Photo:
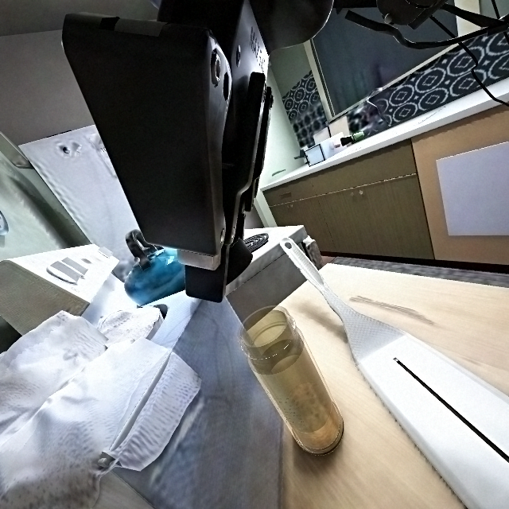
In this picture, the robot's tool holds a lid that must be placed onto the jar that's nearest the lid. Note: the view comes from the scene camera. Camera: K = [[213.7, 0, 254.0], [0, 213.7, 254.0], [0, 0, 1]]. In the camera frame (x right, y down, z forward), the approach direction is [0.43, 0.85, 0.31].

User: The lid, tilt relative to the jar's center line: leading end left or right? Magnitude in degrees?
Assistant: right, 8°
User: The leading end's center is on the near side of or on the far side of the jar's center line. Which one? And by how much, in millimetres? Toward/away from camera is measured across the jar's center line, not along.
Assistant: far side, 18 mm
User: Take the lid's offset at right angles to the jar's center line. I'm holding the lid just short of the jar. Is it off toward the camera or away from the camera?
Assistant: It's off away from the camera.
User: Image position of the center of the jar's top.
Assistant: [262, 324]
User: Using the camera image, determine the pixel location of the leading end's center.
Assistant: [227, 272]
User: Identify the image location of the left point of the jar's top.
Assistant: [237, 339]
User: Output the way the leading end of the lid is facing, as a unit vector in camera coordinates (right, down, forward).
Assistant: [0.55, 0.78, 0.28]
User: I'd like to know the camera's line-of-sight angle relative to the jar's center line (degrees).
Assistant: 55°
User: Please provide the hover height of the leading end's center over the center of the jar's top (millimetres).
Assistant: 35 mm
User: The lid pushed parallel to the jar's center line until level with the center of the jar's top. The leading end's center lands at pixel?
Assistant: [250, 313]
